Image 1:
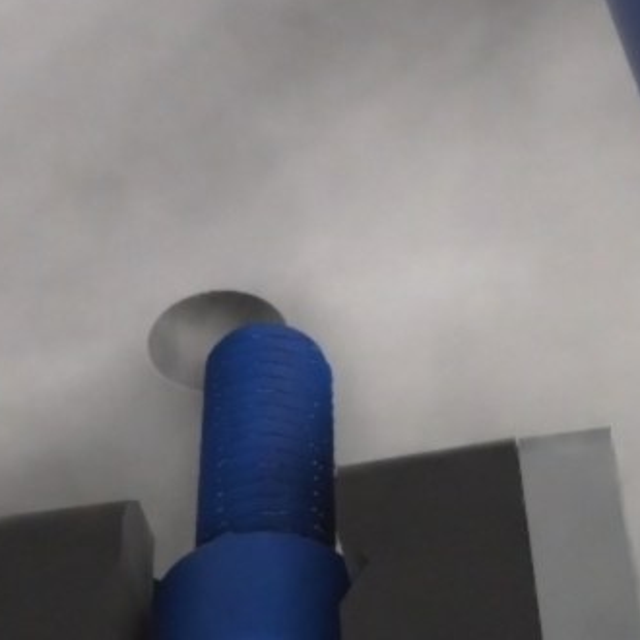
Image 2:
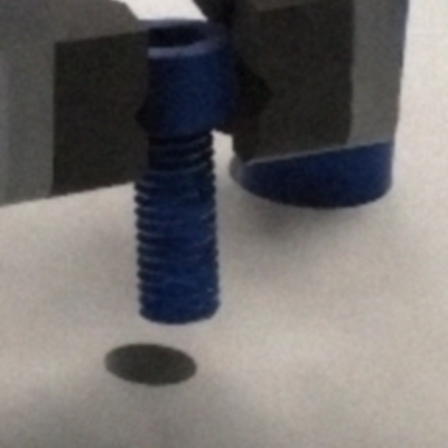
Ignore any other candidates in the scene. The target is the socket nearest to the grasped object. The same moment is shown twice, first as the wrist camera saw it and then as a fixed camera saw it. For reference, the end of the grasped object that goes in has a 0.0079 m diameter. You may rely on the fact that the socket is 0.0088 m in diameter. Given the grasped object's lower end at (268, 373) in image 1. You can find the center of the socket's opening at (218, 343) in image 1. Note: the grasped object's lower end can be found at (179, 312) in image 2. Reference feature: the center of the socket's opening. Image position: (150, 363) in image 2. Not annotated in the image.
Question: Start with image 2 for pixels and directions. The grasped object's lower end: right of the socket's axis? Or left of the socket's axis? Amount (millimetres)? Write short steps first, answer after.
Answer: Leading end at (179, 312), socket at (150, 363)
Gap along the axis ≈ 4.6 mm
Pushed straight in, it lands at (175, 355)
Its miss has a component of 24.7 px right
Scale that way ≈ 10.42 px/mm
Offset = 24.7 / 10.42 = 2.4 mm
=> right, 2.4 mm
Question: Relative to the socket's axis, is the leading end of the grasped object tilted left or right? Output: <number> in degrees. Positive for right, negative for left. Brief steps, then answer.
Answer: Leading end at (179, 312)
20 mm back along its center line: (171, 114)
If it were straight, that would be at (196, 122)
The difference has a component of 25.9 px left
At about 10.53 px/mm, that's 25.9 / 10.53 = 2.5 mm
Its rear end leans asin(2.5 / 20) = 7° that way, so its leading end points right
=> 7
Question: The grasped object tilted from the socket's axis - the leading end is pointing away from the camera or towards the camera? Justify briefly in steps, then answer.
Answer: If it were straight, the grasped object would be seen about 65° from end-on
It's seen about 70° from end-on
Its rear end leans 70 - 65 = 5° away from the camera, so its leading end points towards the camera
=> towards
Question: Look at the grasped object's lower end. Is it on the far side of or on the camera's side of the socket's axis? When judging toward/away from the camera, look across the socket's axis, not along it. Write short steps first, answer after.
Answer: Image 2: leading end at (179, 312), socket at (150, 363)
Image 1: leading end at (268, 373), socket at (218, 343)
Let g be the gap along the axis, d the offset away from image 2's camera, and s the offset to the right in image 2
s ≈ 2.4 mm
In image 2 it looks 5.2 mm out along the axis: 0.9 g + 0.44 d = 5.2
In image 1 it looks 2.2 mm out along the axis: 0.71 g - 0.68 d + 0.18 s = 2.2
Solving: g = 4.7 mm, d = 2.3 mm
=> far side
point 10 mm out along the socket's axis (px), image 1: (230, 461)
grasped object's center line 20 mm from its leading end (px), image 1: (264, 613)
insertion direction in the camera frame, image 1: [-0.11, -0.62, 0.78]
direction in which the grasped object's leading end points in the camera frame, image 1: [-0.01, -0.53, 0.85]
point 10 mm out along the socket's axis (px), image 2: (158, 269)
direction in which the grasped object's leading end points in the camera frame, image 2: [0.04, 0.95, 0.30]
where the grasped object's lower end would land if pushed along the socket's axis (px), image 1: (261, 320)
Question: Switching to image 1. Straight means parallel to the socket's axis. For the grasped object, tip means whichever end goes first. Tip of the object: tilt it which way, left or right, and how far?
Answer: 5° to the left
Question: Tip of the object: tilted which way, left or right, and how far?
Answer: 5° to the right
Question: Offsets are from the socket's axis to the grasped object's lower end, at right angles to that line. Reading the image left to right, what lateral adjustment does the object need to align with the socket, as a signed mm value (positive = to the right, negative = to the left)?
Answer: -2.9 mm
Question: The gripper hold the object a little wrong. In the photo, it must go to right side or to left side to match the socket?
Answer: Left side
